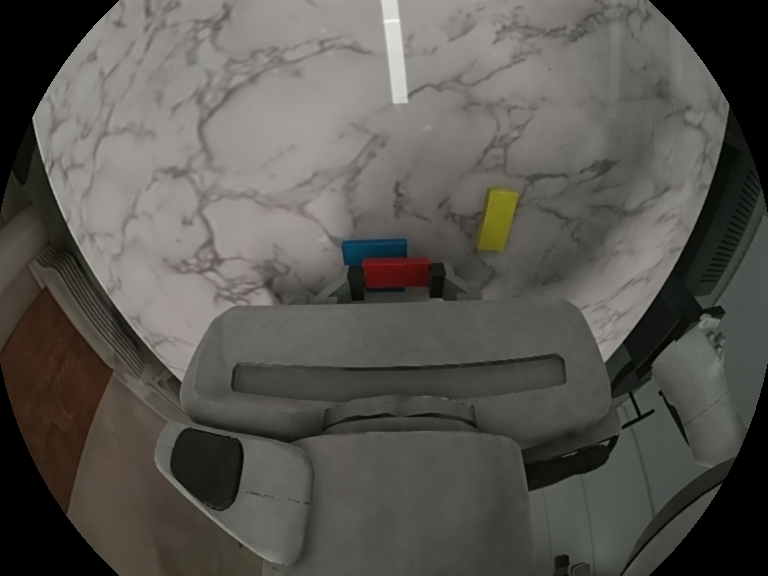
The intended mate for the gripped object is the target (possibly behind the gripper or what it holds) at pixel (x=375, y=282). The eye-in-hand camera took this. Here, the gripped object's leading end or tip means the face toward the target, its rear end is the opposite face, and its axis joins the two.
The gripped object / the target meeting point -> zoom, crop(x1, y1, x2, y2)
crop(290, 140, 500, 350)
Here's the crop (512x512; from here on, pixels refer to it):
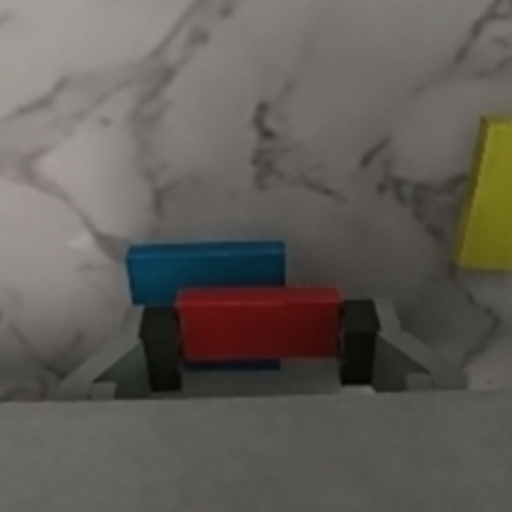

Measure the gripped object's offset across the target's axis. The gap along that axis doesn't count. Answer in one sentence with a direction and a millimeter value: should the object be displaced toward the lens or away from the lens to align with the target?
It should be displaced 15.8 mm away from the lens.

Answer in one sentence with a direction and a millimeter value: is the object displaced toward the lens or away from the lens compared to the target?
It is displaced 15.8 mm toward the lens.

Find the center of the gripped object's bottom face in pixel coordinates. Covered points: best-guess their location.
(259, 315)

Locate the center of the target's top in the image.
(207, 347)

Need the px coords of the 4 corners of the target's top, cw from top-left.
(130, 322), (282, 319), (280, 371), (139, 373)

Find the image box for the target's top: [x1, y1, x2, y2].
[130, 319, 282, 373]

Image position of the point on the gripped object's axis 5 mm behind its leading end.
(259, 326)

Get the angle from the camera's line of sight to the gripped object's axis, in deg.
38°

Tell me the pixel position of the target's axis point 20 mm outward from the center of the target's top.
(205, 395)

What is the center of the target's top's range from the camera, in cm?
19.4 cm

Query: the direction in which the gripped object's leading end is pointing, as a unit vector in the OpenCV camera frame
[0.02, -0.66, 0.75]

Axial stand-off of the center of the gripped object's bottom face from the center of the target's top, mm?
4.3 mm

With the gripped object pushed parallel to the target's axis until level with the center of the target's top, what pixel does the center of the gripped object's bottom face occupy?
(258, 306)
